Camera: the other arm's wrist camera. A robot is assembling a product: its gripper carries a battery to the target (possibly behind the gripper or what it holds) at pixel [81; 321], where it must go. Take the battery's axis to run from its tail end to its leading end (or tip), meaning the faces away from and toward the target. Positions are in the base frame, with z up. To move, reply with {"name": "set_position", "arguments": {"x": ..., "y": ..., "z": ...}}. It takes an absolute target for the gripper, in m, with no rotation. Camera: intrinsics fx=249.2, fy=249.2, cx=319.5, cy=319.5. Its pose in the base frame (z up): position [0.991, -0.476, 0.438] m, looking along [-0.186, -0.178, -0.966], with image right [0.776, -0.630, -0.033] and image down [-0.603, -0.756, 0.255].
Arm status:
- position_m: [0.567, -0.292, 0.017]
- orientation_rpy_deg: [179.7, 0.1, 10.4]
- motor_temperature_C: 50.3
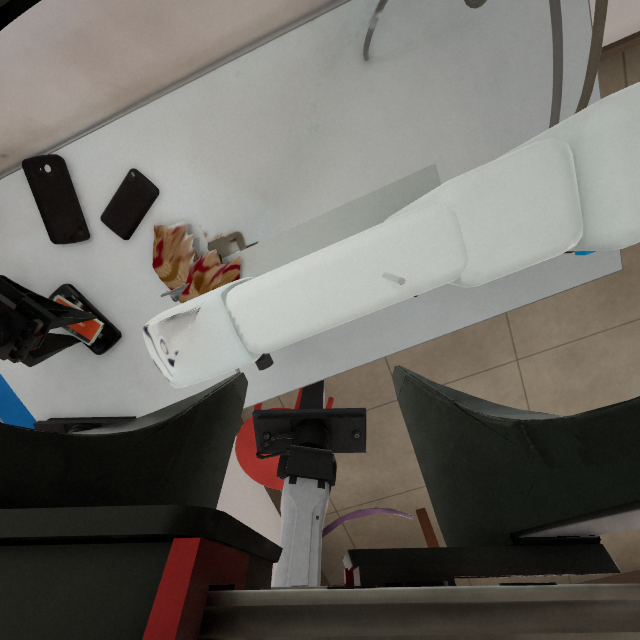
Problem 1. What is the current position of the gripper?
[0.567, -0.292, 0.017]

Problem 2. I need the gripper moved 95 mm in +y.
{"name": "set_position", "arguments": {"x": 0.567, "y": -0.197, "z": 0.017}}
